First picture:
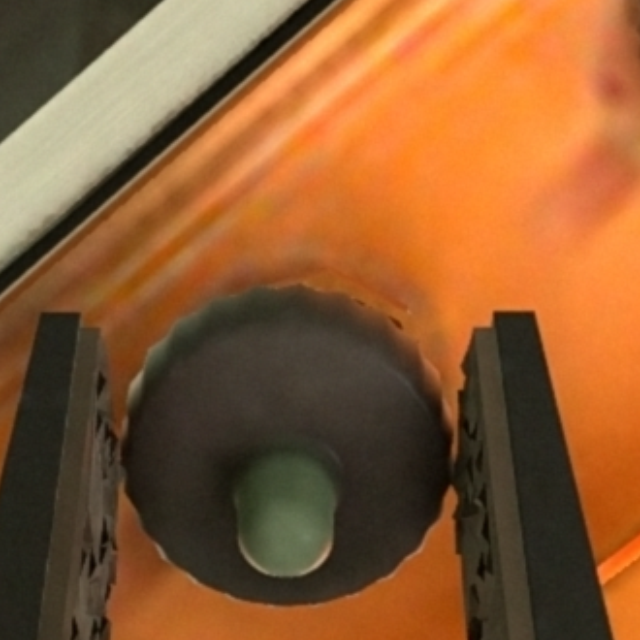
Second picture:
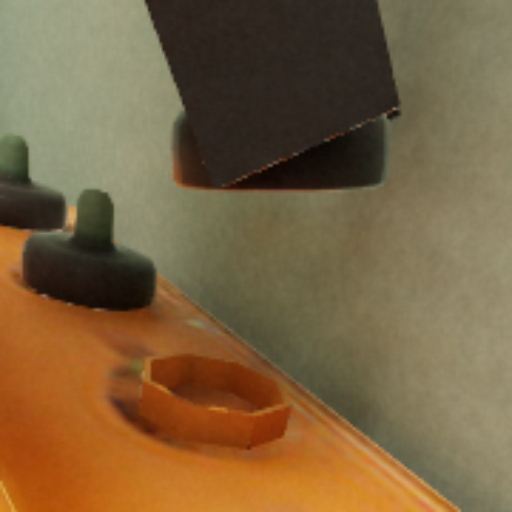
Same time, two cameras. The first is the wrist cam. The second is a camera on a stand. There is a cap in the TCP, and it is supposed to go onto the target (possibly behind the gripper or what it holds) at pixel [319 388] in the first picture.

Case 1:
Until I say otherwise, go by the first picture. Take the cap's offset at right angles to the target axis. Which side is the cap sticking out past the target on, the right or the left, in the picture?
left

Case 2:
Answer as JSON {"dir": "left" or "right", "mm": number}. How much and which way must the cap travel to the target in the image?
{"dir": "right", "mm": 4.1}

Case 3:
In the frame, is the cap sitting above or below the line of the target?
Above

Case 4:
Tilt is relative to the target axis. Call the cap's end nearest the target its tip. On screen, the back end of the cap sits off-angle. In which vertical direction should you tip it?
Up
